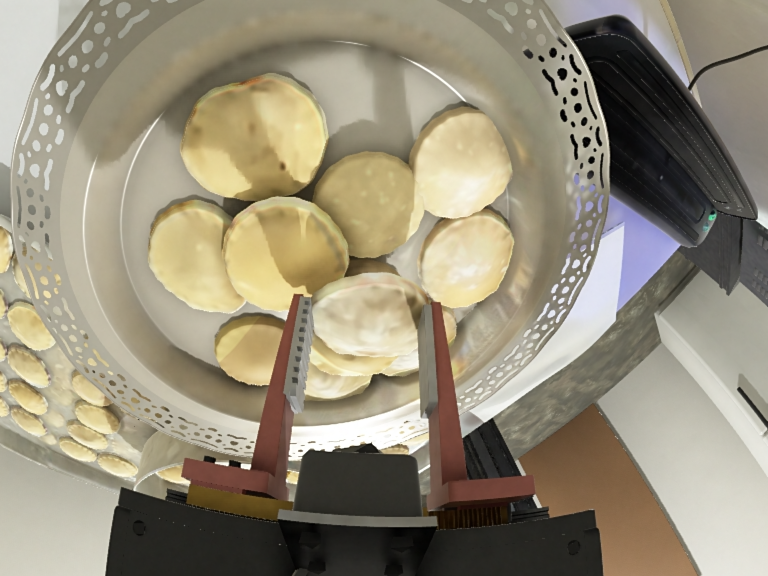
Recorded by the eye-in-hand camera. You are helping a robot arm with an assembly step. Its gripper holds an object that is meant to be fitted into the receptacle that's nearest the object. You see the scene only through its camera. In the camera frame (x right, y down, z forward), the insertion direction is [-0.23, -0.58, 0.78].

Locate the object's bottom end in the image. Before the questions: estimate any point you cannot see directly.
(373, 319)
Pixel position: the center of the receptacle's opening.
(323, 280)
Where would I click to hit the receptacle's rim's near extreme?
(257, 14)
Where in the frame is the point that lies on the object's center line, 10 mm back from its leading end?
(372, 339)
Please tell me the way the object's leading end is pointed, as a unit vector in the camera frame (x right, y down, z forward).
[0.00, -0.75, 0.66]
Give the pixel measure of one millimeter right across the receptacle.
2.3
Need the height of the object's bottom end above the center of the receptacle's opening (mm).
13 mm
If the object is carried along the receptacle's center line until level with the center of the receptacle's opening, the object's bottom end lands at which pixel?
(367, 301)
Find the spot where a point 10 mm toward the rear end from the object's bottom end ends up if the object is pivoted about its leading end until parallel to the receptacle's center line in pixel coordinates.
(378, 335)
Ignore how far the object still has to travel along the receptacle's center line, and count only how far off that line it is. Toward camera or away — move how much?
17 mm toward the camera.
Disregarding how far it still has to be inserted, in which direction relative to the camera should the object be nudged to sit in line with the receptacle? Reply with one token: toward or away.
toward
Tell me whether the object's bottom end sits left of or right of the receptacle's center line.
right
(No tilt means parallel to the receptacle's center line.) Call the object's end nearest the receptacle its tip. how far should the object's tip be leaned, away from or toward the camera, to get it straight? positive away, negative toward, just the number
+10°
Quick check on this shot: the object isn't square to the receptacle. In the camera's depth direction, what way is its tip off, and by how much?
Toward the camera, 10°
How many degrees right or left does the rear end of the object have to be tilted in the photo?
15° right.
